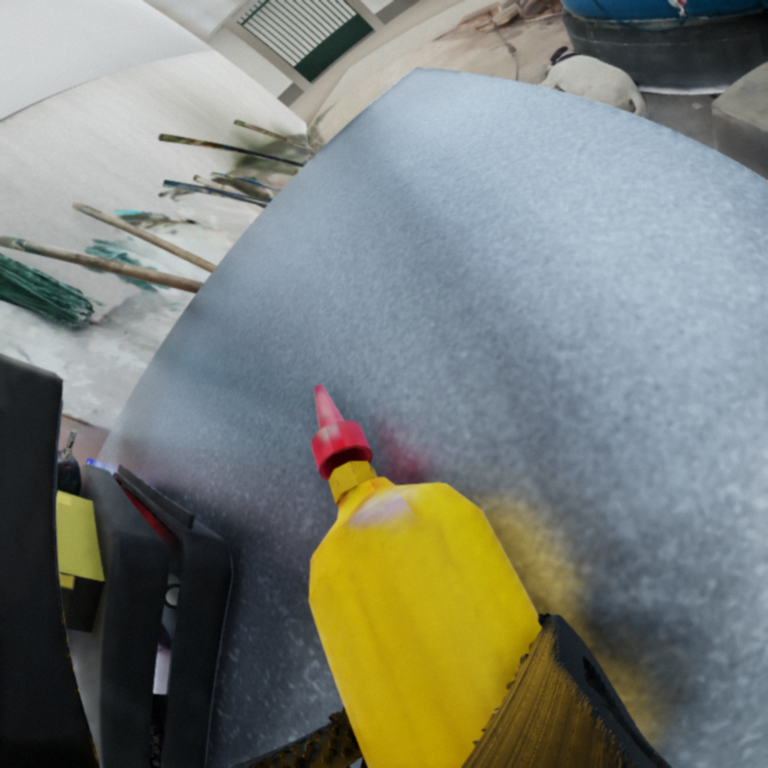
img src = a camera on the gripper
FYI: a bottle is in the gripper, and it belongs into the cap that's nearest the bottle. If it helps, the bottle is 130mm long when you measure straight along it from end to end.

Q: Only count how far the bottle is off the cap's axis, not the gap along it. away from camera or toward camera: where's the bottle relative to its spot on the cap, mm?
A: toward camera, 2 mm
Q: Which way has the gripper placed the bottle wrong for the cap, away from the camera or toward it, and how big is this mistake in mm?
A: Toward the camera, 2 mm.
